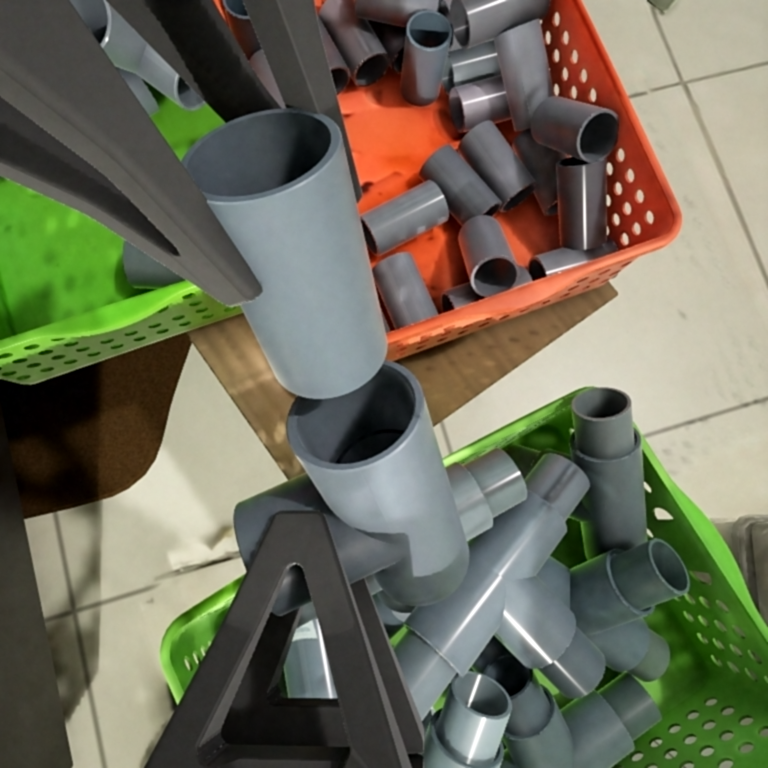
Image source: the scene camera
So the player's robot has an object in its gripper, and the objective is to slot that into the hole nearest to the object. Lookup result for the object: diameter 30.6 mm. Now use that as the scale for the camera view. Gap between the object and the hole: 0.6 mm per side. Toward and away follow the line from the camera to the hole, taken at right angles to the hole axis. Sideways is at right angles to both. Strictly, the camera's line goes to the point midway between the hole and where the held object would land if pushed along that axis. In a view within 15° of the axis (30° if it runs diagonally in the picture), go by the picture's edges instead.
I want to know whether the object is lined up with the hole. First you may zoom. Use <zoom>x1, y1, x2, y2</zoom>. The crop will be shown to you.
<zoom>120, 100, 570, 550</zoom>
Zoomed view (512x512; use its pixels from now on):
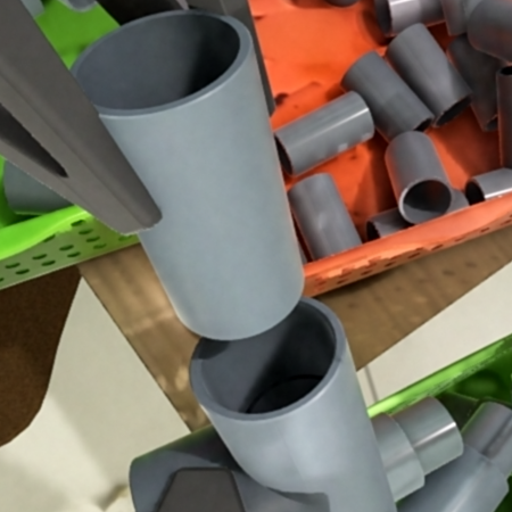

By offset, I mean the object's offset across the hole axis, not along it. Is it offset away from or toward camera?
Away

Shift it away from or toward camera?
Toward

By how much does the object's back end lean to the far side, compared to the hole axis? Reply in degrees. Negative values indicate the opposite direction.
-6

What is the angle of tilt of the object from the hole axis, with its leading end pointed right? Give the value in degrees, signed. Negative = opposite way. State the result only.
-3

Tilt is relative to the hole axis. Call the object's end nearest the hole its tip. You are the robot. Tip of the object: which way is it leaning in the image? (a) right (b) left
b
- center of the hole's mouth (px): [265, 352]
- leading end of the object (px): [238, 286]
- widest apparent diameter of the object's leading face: 134 px
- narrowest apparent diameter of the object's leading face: 98 px
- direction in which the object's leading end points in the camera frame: [0.15, 0.60, 0.79]
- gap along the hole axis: 12.8 mm
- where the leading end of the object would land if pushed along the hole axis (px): [254, 321]
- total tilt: 6°
